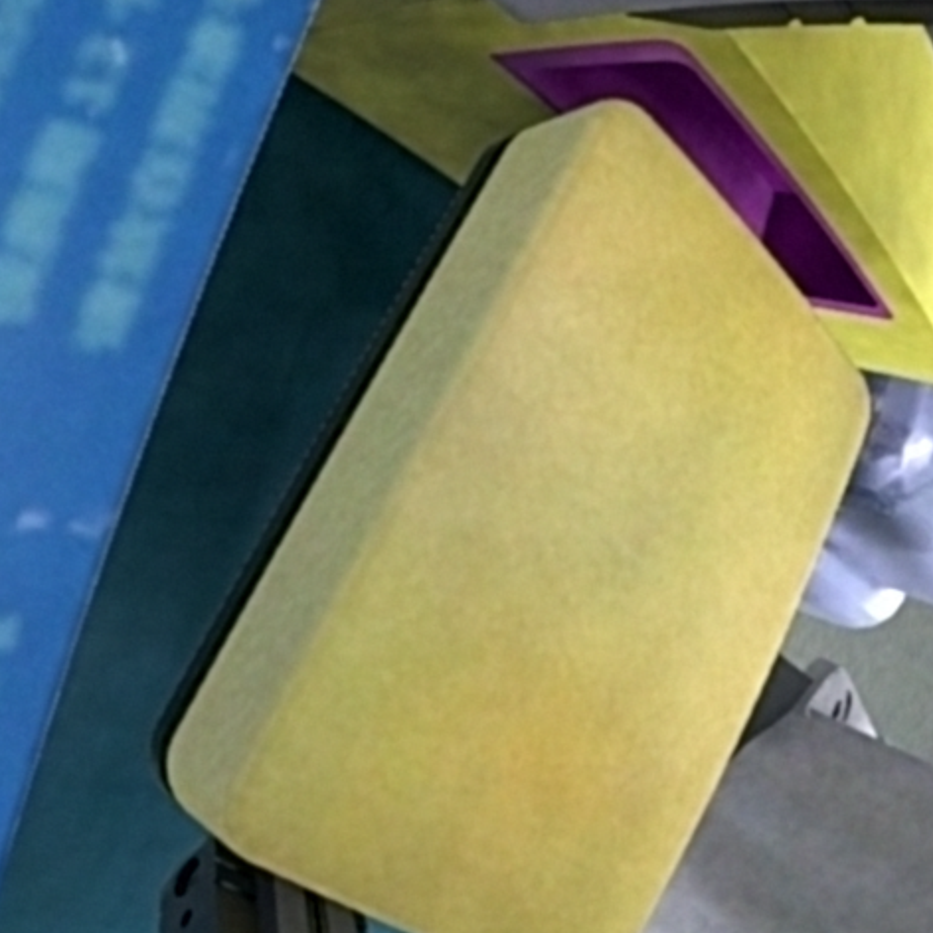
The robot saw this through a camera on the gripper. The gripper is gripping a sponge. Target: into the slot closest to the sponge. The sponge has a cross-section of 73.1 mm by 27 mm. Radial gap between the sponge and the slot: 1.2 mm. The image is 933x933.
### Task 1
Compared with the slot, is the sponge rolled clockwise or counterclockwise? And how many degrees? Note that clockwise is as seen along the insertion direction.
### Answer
counterclockwise, 14.2°
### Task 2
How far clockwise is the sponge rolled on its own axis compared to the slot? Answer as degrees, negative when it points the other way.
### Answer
-14.2
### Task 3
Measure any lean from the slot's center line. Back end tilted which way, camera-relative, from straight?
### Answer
Toward the camera.
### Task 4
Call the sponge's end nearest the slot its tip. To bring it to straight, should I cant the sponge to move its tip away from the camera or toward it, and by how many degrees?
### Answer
Tip toward the camera, 13.8°
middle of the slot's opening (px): (724, 196)
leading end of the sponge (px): (707, 258)
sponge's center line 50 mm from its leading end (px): (582, 524)
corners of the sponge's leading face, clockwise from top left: (514, 134), (633, 90), (874, 382), (755, 385)
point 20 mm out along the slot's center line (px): (690, 306)
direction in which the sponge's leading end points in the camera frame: [0.48, -0.87, 0.07]
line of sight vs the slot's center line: 66.2°
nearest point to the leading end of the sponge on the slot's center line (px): (706, 257)
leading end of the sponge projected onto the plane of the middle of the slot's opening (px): (725, 197)
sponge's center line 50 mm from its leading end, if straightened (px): (608, 552)
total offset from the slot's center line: 0.2 mm
